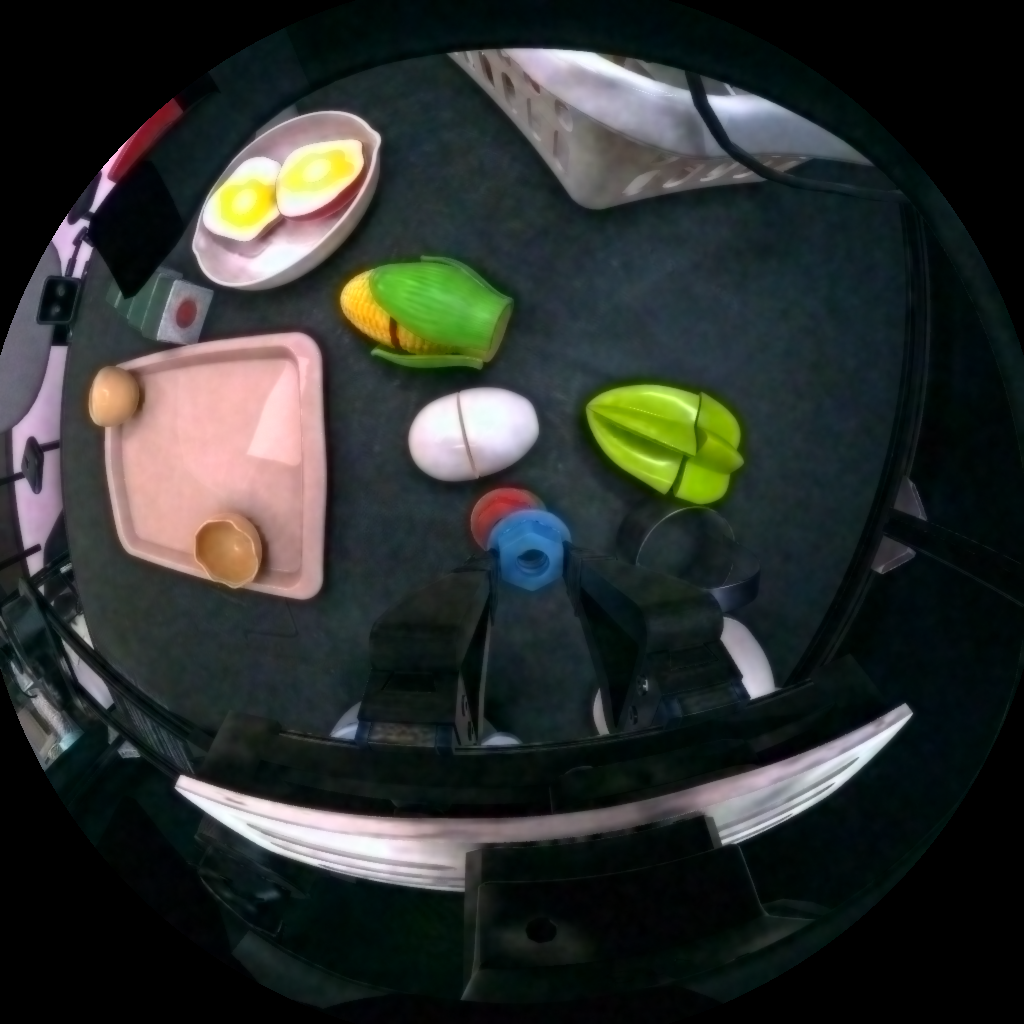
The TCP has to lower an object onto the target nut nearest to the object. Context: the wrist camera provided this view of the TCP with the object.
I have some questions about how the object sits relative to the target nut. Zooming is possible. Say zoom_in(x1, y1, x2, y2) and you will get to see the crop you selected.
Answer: zoom_in(450, 460, 600, 610)
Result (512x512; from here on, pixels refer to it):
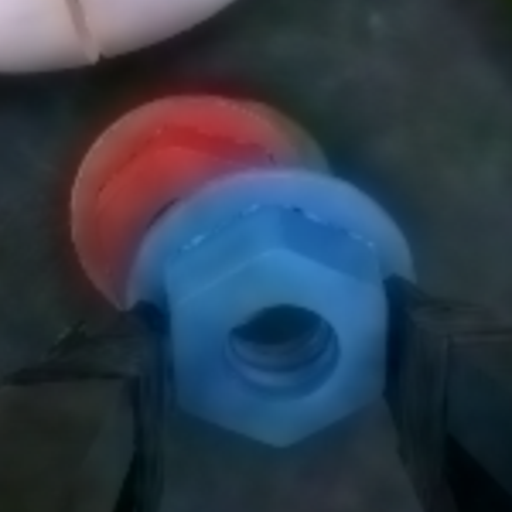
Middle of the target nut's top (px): (196, 244)
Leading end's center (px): (271, 292)
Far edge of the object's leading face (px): (279, 407)
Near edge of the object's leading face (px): (261, 163)
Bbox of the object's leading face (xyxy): [127, 163, 413, 407]
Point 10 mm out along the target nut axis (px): (196, 270)
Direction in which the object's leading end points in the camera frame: [-0.04, -0.44, 0.89]
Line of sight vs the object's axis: 32 deg
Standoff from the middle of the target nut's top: 13 mm
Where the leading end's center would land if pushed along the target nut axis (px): (264, 257)

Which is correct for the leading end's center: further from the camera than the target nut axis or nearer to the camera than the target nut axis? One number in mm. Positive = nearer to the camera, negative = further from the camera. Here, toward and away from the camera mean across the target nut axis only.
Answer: -3

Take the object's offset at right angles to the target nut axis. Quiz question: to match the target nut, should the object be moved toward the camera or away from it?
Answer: Toward it

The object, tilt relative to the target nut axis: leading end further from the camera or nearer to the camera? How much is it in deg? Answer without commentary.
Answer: 11 deg nearer

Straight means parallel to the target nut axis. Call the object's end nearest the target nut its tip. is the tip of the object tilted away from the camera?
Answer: no
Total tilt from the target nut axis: 11 deg
